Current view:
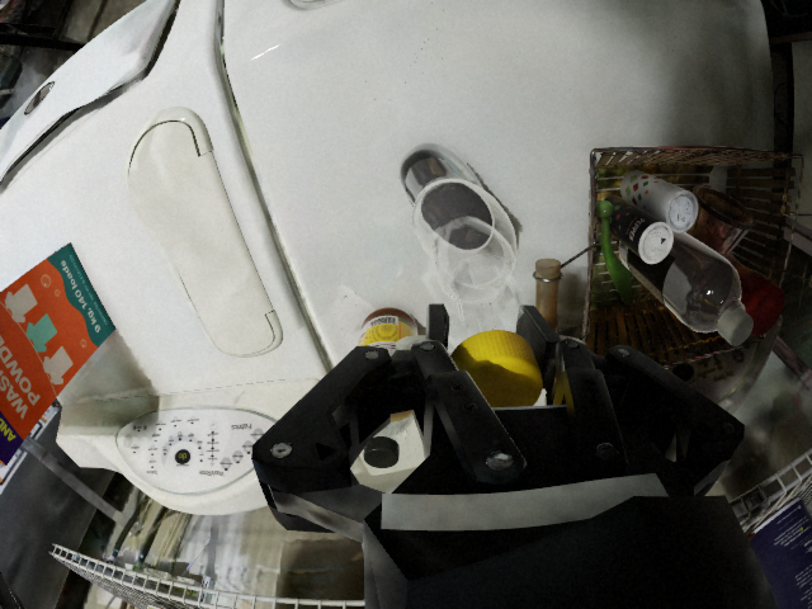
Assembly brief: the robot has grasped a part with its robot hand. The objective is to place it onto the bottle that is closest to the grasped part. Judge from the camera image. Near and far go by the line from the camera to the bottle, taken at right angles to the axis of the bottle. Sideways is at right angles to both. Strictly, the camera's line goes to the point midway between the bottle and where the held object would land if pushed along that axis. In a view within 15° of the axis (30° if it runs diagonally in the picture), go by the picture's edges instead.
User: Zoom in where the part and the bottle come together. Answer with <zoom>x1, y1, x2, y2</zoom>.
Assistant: <zoom>390, 230, 570, 410</zoom>
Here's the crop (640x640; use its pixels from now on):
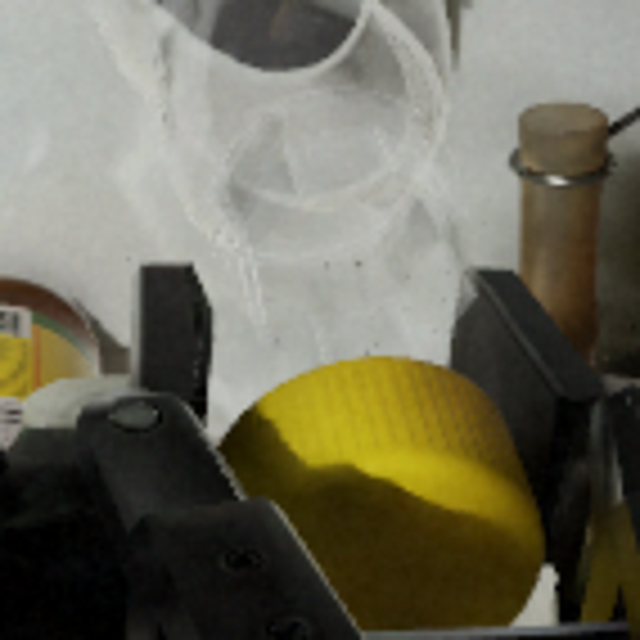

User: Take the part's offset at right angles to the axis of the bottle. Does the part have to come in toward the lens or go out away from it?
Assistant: in

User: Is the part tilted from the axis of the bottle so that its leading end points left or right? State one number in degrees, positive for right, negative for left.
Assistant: 0

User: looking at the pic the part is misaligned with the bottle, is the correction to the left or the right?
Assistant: to the right

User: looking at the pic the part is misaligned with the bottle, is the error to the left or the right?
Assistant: to the left
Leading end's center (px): [360, 483]
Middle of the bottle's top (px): [362, 282]
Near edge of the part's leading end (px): [320, 364]
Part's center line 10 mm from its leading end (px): [376, 544]
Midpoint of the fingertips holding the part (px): [323, 330]
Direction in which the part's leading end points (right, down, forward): [0.01, -0.51, 0.86]
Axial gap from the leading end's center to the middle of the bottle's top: 2.05 cm
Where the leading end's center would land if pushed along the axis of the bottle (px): [329, 375]
